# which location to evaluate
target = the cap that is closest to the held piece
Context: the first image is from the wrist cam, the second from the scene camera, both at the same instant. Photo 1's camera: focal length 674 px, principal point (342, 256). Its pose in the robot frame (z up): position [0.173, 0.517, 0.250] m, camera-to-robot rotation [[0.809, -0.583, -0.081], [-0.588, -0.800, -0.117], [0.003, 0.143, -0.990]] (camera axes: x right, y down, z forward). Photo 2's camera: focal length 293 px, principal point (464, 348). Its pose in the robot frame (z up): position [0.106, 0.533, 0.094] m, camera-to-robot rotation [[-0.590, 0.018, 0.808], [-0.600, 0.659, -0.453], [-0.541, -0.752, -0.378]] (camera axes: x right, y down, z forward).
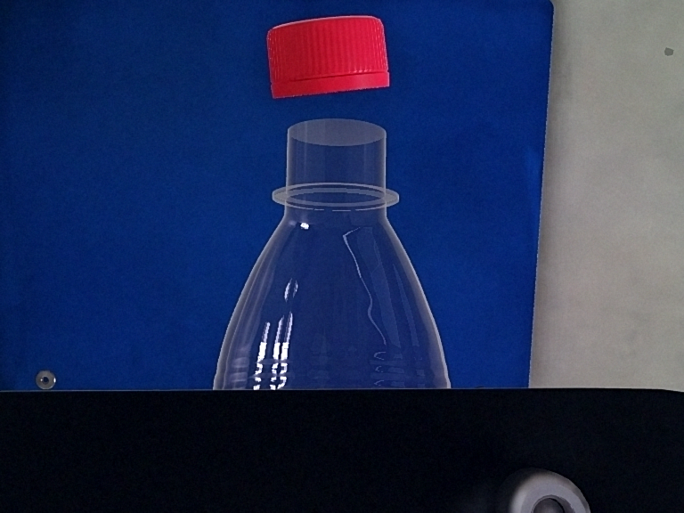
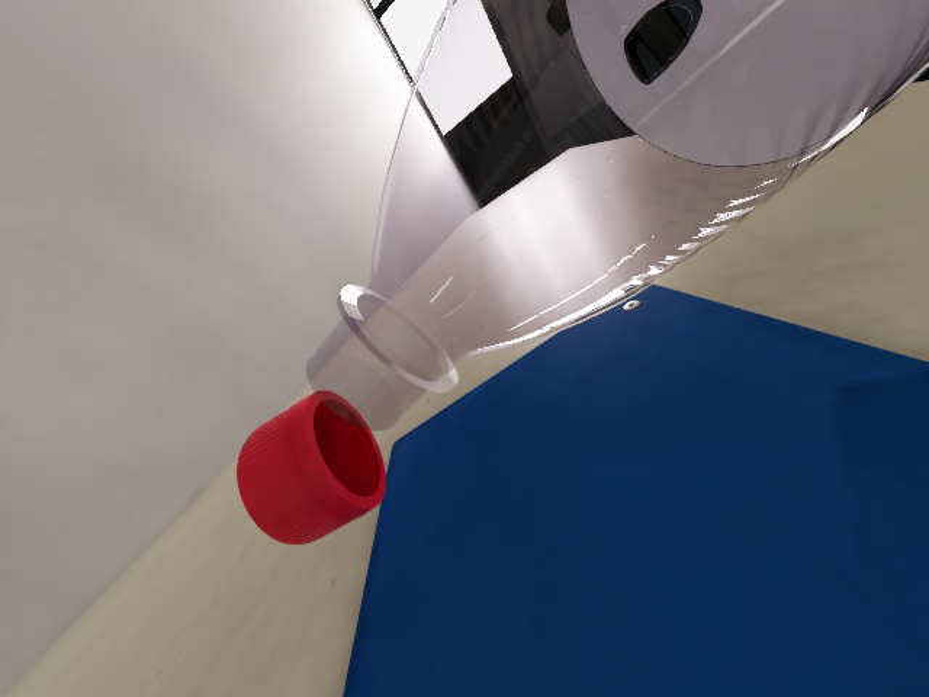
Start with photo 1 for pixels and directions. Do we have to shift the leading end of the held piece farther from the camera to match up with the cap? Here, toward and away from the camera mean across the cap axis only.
Yes

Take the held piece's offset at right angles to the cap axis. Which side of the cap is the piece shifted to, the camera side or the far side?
The camera side, 11.9 mm.

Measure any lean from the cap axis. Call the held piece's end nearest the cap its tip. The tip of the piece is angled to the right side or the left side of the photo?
It is angled to the right side.

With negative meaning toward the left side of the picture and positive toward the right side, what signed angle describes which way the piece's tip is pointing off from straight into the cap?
+7°

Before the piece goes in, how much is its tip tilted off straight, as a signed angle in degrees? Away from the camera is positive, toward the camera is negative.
+19°

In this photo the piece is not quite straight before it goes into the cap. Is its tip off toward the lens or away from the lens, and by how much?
Away from the lens, 19°

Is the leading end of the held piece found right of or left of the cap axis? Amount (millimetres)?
Right, 0.4 mm

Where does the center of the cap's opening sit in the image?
(331, 92)

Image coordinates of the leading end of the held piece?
(336, 133)

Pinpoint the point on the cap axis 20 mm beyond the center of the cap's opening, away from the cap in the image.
(338, 166)

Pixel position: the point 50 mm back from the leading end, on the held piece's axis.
(333, 329)

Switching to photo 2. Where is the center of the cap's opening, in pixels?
(350, 445)

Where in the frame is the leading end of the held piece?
(358, 387)

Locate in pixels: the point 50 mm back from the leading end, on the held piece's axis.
(509, 219)

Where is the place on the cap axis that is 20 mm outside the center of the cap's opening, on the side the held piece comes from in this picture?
(419, 404)

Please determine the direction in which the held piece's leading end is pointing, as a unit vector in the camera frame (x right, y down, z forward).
[-0.68, 0.70, 0.21]

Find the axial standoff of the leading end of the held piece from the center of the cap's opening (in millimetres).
10.4 mm

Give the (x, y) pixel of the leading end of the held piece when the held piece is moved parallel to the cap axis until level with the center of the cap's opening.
(319, 409)

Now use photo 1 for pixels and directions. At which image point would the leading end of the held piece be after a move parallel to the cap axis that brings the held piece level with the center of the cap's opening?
(332, 91)

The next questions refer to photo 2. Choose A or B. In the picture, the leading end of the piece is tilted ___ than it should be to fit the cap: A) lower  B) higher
A
